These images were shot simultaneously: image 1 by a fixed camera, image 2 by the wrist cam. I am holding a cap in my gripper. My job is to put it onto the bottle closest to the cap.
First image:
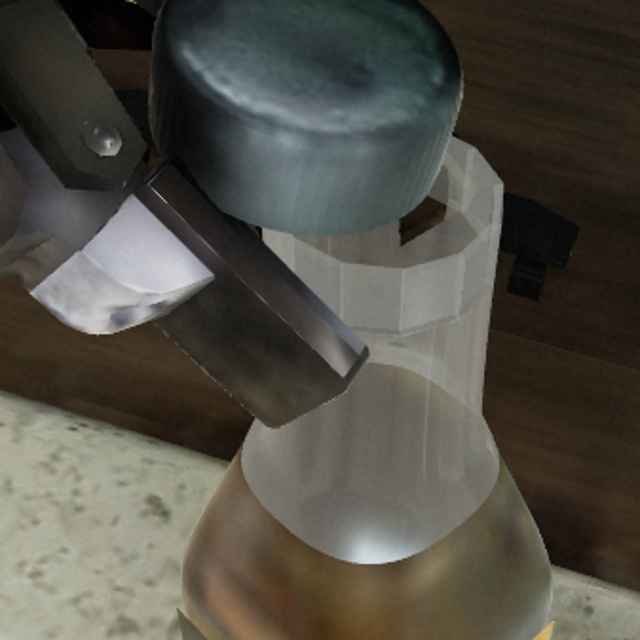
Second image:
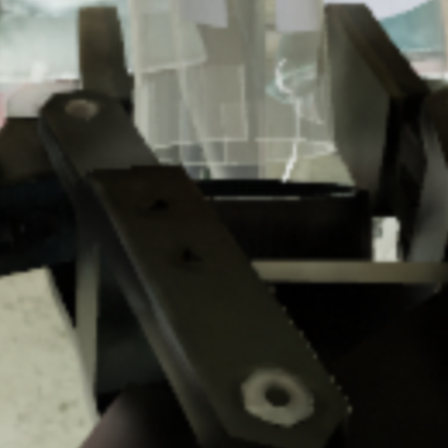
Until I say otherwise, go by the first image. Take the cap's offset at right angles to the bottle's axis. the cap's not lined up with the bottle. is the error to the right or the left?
to the left
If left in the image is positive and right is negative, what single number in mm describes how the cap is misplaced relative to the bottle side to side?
+12 mm
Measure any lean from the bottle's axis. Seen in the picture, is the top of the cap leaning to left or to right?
right
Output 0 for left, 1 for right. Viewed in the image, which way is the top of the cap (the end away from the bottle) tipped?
1
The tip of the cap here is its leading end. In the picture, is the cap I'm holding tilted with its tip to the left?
Yes
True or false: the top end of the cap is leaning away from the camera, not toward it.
False
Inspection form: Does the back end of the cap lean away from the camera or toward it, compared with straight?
The back end leans 5° toward the camera.
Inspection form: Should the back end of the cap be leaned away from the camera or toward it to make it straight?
The back end should be leaned 5° away from the camera.
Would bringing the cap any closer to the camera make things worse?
No
